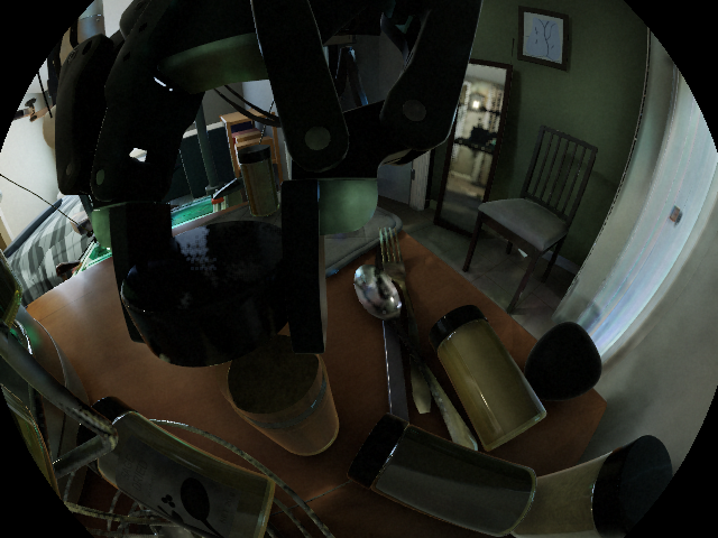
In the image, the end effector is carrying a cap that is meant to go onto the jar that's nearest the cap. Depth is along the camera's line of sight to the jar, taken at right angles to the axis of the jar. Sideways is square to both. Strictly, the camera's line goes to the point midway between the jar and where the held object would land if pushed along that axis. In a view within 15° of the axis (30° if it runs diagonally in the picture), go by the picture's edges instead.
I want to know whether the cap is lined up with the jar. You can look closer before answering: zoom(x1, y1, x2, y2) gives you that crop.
zoom(90, 240, 380, 530)
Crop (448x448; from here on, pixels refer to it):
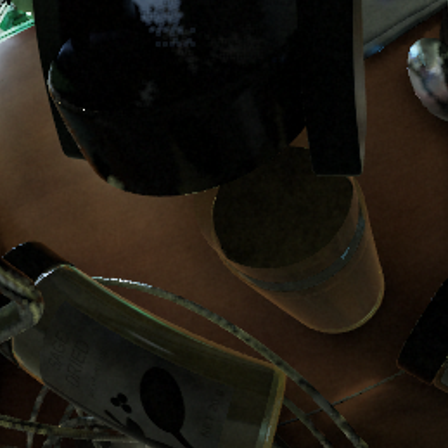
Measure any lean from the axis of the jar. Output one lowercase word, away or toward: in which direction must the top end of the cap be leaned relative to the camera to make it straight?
toward
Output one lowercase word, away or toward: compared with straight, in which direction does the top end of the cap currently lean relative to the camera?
away
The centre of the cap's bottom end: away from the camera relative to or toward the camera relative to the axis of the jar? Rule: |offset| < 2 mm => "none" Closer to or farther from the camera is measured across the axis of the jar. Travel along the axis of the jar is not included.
none
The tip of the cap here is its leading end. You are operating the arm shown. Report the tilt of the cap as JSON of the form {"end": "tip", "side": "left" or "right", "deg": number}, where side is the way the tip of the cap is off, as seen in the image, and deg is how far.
{"end": "tip", "side": "left", "deg": 6.9}
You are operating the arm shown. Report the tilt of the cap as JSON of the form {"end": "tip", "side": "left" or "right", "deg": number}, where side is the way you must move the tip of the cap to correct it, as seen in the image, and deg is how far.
{"end": "tip", "side": "right", "deg": 6.9}
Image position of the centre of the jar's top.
(279,205)
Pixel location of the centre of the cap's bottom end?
(196,94)
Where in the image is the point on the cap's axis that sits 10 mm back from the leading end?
(179,42)
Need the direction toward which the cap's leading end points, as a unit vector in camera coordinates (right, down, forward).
[-0.01, 0.86, 0.52]
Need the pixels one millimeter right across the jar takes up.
3.8
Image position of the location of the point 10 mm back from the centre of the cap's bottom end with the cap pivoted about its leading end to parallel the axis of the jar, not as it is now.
(174,49)
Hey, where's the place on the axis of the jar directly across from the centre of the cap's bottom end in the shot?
(213,83)
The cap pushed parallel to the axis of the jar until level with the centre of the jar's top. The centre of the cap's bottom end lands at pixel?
(269,213)
